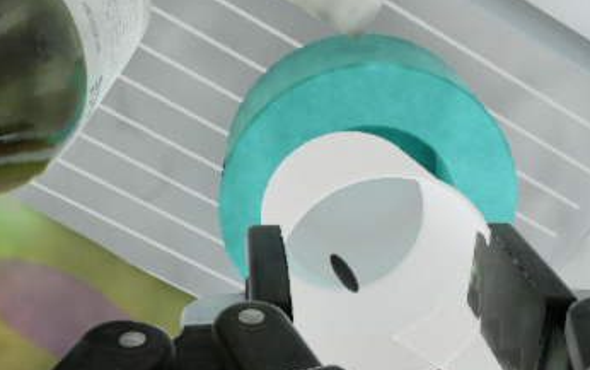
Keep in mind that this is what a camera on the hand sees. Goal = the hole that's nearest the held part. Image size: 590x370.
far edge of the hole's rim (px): (382, 286)
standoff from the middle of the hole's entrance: 3.3 mm
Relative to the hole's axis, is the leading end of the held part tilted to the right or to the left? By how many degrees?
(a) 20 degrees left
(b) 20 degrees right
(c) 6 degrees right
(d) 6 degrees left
d
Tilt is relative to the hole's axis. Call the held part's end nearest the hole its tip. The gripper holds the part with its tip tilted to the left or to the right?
The tip is tilted to the left.
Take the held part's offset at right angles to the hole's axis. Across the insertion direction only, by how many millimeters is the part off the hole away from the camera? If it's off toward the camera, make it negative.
-2.0 mm
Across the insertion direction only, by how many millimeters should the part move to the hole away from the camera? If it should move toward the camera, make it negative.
+2.0 mm
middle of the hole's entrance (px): (365, 211)
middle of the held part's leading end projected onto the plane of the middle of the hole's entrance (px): (342, 209)
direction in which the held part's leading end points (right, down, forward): [-0.03, -0.35, 0.94]
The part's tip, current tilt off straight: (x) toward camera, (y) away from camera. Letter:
y
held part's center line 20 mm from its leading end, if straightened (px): (350, 249)
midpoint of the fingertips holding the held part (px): (372, 260)
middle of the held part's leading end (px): (343, 214)
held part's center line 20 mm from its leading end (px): (357, 238)
